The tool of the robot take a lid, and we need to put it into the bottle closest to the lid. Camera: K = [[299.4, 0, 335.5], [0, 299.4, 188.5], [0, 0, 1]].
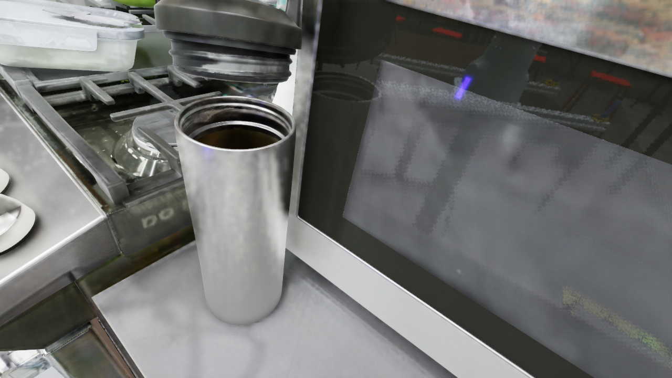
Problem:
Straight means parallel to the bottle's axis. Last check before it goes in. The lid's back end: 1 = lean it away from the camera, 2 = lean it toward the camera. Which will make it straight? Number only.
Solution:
2

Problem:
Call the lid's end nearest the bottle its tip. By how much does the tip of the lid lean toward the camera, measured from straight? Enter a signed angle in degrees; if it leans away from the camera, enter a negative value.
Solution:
14.5°

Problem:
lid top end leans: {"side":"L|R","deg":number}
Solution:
{"side":"R","deg":1.9}

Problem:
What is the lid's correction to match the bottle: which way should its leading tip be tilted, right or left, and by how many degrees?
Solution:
Right, 1.9 degrees

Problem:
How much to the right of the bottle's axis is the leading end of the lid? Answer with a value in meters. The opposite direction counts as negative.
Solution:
-0.0009
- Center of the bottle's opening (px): [237, 119]
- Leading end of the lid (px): [234, 76]
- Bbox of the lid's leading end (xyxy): [174, 68, 287, 84]
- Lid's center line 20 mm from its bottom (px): [233, 38]
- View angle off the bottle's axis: 62.8°
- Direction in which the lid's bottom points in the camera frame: [-0.12, 0.91, 0.41]

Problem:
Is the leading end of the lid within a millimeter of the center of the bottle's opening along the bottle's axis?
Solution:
No
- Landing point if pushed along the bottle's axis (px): [236, 119]
